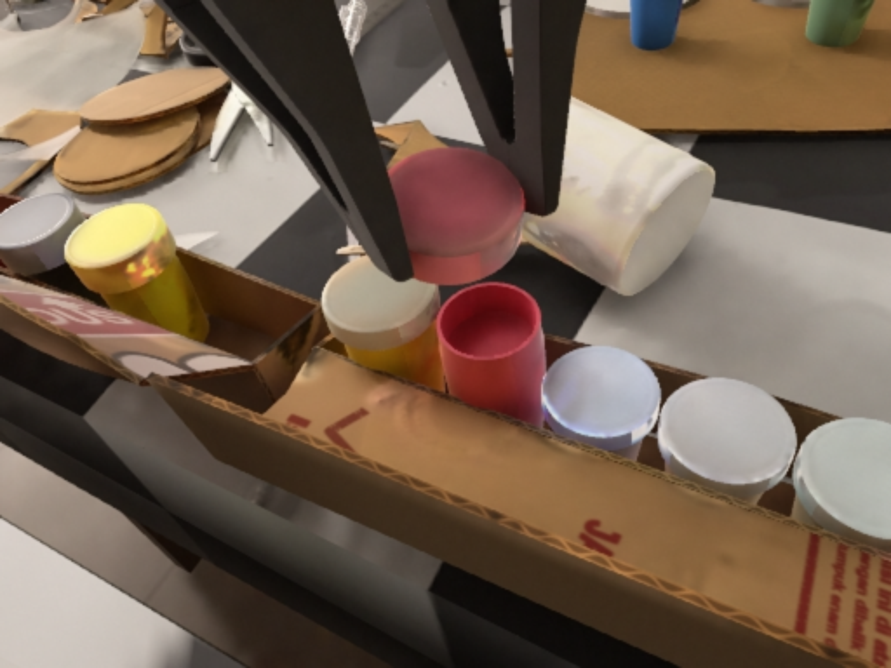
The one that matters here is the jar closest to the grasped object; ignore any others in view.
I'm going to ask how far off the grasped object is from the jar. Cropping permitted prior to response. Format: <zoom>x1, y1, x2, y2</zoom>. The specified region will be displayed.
<zoom>350, 150, 670, 470</zoom>
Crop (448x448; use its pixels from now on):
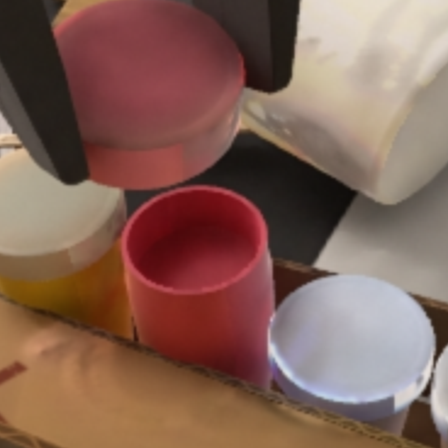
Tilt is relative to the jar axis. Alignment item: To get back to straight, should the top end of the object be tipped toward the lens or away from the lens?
The top end should be tipped 10° away from the lens.
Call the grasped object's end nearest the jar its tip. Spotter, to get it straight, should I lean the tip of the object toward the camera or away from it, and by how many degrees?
Toward the camera, 10°
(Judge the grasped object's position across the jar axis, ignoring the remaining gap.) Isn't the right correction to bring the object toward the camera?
Yes
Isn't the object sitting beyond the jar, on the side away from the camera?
Yes
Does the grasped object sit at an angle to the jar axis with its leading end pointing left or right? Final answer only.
left
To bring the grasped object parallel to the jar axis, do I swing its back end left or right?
left
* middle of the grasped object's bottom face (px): (139, 110)
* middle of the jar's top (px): (193, 237)
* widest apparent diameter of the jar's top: 146 px
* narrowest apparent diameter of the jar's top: 107 px
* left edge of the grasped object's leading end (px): (38, 120)
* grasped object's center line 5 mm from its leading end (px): (138, 87)
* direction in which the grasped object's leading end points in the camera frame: [0.03, 0.54, 0.84]
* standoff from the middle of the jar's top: 28.2 mm
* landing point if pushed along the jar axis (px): (162, 236)
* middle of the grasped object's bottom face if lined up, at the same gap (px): (174, 110)
